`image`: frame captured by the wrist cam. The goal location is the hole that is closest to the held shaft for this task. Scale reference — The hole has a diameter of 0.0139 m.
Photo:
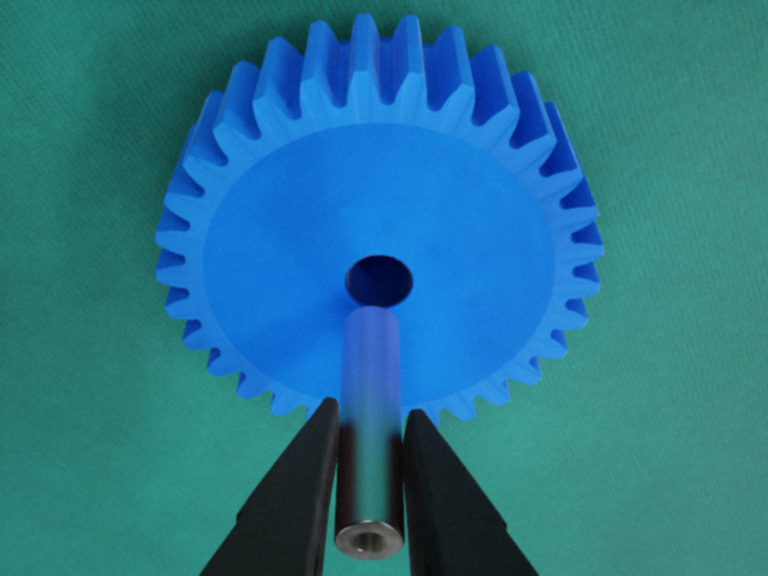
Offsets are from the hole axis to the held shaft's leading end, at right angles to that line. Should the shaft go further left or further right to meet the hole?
right
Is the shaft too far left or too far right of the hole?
left
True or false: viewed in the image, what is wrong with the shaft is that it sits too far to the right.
False
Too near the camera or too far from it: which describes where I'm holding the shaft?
Too far from it.
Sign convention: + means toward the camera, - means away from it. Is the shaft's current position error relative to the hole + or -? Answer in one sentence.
The error is -.
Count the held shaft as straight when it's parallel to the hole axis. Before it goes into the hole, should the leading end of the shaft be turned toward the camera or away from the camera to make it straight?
away
